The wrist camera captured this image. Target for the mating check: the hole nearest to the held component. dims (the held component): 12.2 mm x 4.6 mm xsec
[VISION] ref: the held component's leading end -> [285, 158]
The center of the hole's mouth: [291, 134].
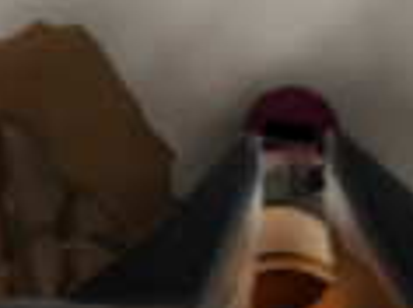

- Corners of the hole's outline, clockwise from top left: [265, 119], [321, 126], [318, 149], [262, 141]
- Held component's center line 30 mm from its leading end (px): [291, 177]
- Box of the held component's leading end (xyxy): [257, 143, 314, 172]
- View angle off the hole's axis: 4°
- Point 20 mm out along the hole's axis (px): [295, 140]
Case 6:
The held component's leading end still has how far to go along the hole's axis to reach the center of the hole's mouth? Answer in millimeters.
Unclear when looking along the axis: probably 0 to 5 mm. A side view would settle it.
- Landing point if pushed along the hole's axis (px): [285, 157]
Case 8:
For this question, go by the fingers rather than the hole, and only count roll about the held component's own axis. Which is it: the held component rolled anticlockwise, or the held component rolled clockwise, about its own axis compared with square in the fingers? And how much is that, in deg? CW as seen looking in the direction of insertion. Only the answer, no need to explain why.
Anticlockwise, 9°
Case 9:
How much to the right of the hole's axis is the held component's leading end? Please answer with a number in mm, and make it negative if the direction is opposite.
-1.4
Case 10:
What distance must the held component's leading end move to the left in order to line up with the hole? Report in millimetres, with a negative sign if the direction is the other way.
-1.4
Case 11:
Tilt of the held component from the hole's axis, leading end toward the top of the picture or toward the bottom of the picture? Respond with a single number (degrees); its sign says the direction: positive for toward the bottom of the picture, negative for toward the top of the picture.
-1
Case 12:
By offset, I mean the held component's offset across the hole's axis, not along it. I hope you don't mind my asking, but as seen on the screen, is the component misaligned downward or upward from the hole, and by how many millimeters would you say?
Downward, 5.4 mm
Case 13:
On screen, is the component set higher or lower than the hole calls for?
lower
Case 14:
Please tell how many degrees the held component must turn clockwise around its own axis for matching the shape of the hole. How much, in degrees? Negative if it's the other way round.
18
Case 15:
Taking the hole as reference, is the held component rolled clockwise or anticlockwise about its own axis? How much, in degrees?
Anticlockwise, 18°
